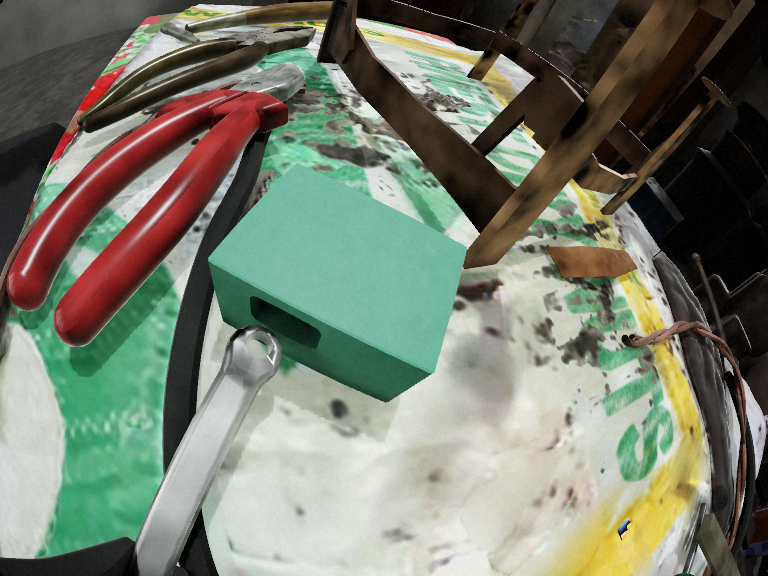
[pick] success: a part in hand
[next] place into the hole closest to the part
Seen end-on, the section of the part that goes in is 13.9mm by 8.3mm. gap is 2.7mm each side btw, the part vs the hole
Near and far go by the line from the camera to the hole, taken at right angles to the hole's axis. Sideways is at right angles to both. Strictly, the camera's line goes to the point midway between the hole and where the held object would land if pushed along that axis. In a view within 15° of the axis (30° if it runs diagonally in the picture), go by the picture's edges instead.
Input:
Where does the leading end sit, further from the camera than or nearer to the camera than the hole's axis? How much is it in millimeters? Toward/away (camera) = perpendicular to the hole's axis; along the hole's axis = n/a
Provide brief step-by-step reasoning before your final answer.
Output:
Leading end at [267, 332], hole at [283, 323]
Gap along the axis ≈ 2.6 mm
Pushed straight in, it lands at [271, 323]
Its miss has a component of 6.4 px further from the camera
Scale that way ≈ 1.48 px/mm
Offset = 6.4 / 1.48 = 4.3 mm
Answer: further, 4.3 mm
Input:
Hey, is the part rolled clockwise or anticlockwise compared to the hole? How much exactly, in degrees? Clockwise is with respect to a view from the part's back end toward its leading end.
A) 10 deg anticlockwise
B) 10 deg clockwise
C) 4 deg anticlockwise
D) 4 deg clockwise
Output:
B
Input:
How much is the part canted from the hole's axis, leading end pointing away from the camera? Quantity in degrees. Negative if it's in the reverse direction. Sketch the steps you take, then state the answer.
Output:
If it were straight, the part would be seen about 70° from end-on
It's seen about 71° from end-on
Its back end leans 71 - 70 = 1° further from the camera, so its leading end points nearer to the camera
Answer: -1
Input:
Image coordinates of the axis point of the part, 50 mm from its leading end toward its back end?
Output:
[174, 509]
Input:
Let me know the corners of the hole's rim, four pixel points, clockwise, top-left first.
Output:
[249, 292], [323, 330], [315, 351], [251, 317]
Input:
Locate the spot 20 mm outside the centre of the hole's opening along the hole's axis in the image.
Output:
[244, 394]
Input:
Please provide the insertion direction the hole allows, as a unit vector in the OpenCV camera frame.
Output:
[0.33, -0.74, 0.59]
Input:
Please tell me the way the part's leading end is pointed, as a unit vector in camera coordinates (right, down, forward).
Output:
[0.33, -0.75, 0.57]
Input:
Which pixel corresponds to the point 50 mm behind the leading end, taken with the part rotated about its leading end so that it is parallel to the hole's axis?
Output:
[172, 509]
